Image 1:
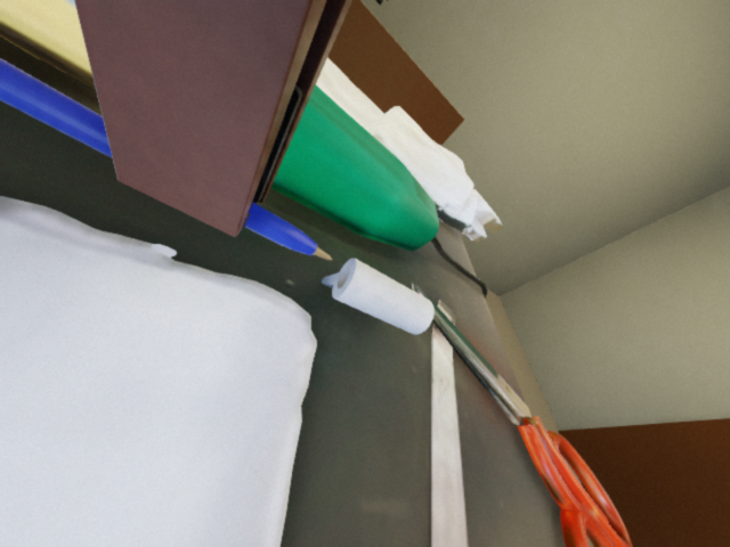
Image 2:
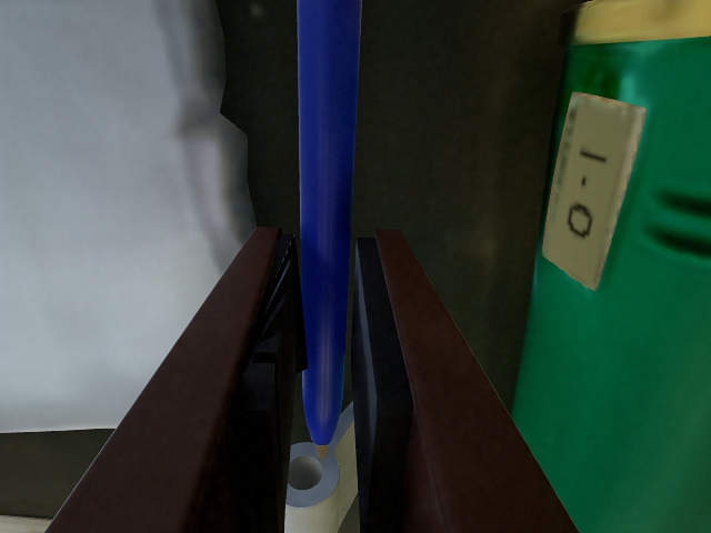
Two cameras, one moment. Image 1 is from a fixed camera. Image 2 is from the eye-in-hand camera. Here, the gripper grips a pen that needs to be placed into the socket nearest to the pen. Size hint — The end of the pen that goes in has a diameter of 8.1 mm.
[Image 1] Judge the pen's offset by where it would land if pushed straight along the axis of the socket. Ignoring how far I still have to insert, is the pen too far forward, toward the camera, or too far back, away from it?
It's too far back.
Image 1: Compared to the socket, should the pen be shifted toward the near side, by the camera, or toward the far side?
Toward the near side, 2 mm.
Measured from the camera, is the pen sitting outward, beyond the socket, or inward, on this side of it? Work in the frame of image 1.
Outward
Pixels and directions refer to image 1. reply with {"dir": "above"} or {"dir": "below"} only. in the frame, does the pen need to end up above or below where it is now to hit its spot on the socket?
{"dir": "below"}
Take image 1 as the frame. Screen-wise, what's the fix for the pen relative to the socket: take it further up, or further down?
Take it further down on the screen.
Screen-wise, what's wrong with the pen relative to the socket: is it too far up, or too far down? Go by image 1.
It's too far up on the screen.
